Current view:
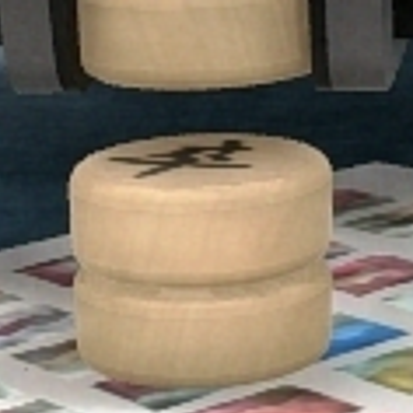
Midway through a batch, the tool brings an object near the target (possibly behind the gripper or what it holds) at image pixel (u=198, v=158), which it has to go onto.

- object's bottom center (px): (209, 67)
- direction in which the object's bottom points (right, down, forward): [0.07, 0.92, 0.38]
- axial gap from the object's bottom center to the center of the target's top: 7.7 mm
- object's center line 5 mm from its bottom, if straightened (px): (207, 15)
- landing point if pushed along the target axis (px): (211, 144)
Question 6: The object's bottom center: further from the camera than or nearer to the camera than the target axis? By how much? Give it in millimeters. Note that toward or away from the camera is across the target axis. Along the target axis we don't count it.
further, 5.9 mm
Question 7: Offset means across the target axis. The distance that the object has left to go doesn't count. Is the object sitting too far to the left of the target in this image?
No
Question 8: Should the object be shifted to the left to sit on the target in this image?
Yes
